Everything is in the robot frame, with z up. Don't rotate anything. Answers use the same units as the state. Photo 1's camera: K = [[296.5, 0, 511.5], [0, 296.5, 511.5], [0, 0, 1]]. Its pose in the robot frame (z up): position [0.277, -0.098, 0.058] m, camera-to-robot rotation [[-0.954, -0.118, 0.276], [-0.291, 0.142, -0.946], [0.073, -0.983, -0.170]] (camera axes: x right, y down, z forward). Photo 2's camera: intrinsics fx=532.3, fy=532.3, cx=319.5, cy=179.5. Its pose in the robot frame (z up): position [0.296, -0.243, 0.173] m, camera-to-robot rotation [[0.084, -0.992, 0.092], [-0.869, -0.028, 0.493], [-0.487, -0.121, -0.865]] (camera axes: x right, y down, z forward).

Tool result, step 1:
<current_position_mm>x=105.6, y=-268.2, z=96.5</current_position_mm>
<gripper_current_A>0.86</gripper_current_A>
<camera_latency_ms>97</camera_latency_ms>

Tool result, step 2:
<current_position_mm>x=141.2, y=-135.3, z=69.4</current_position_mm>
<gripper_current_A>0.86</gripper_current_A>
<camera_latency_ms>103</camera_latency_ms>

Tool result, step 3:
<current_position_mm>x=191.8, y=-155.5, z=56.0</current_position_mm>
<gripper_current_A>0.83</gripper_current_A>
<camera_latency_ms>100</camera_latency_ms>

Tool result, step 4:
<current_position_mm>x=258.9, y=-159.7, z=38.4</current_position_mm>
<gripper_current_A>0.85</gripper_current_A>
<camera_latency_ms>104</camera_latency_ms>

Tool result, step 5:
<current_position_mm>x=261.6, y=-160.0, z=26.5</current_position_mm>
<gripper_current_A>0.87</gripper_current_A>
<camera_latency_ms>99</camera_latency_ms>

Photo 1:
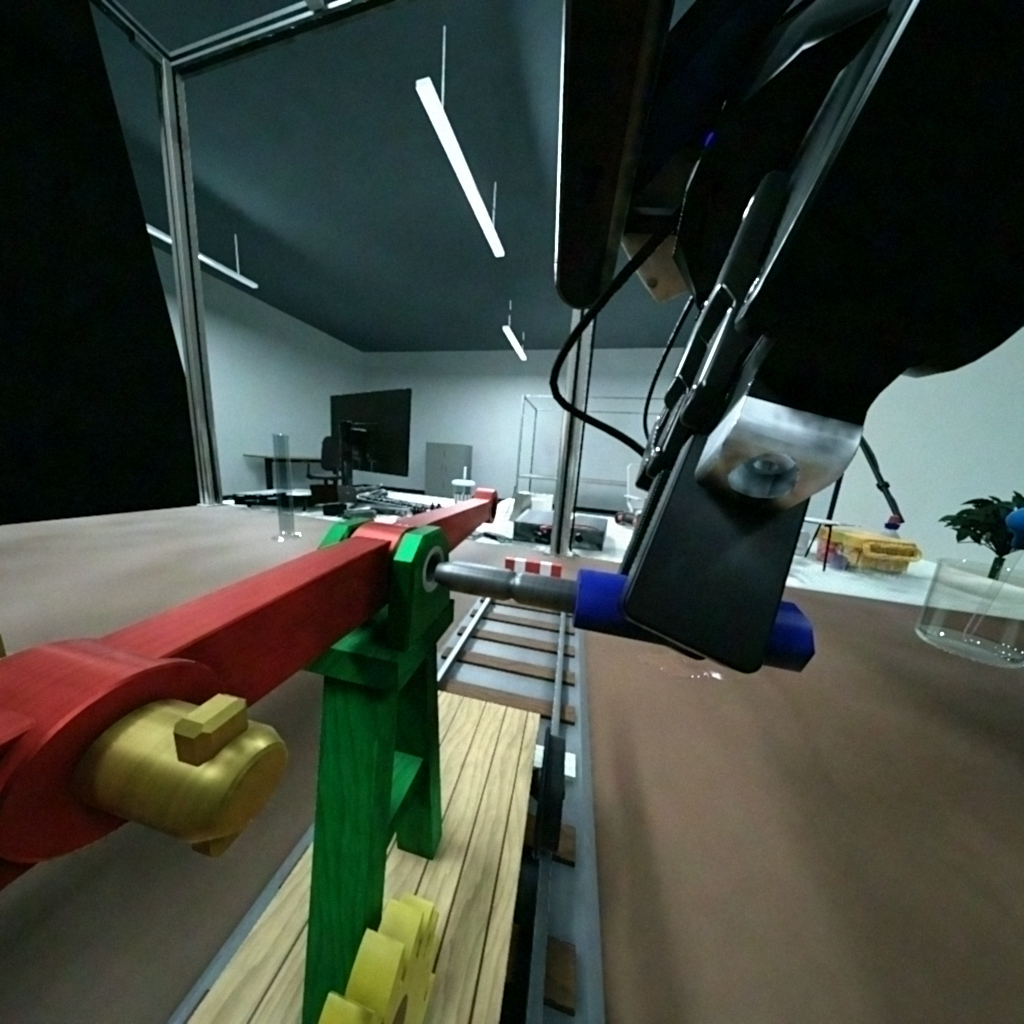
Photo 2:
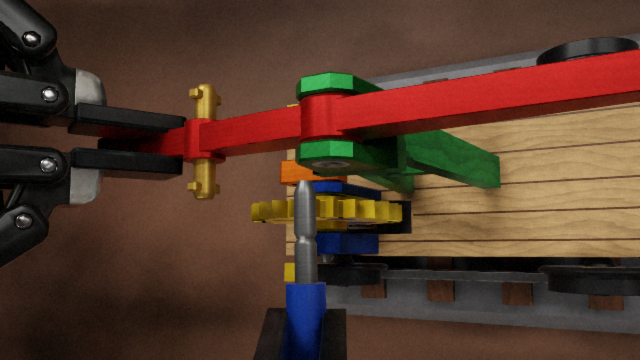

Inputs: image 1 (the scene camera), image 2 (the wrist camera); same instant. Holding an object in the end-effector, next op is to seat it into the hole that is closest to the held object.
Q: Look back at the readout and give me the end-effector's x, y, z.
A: x=261.6, y=-160.0, z=26.5

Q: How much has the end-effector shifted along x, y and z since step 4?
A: x=2.7, y=-0.3, z=-11.9
